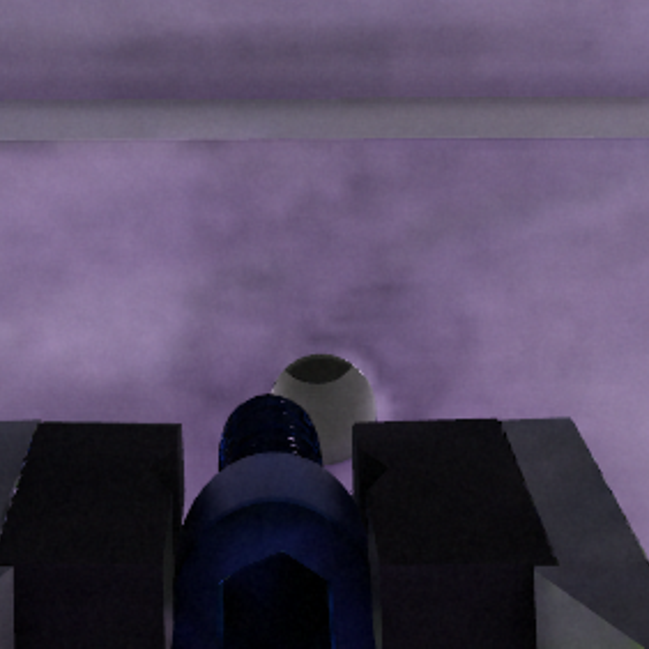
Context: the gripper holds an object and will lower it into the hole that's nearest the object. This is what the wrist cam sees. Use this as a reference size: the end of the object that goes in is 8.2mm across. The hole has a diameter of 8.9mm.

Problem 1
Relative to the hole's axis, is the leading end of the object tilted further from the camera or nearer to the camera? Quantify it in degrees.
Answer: 9° further

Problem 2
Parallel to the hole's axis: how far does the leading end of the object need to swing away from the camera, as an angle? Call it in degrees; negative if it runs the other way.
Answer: -9

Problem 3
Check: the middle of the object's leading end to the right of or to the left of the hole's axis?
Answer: Left

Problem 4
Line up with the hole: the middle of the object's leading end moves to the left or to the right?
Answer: Right

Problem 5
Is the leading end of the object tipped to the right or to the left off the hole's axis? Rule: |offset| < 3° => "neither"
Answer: neither

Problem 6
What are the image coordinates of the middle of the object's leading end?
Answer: (269, 447)

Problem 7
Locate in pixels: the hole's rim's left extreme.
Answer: (270, 411)

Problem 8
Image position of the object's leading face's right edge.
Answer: (320, 445)

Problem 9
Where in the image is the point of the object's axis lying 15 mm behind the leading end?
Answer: (271, 531)

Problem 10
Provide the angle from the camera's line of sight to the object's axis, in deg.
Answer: 19

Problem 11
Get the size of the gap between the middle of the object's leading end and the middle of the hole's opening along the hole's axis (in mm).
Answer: 5.1

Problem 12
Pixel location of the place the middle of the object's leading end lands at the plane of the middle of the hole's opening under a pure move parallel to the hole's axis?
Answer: (269, 414)
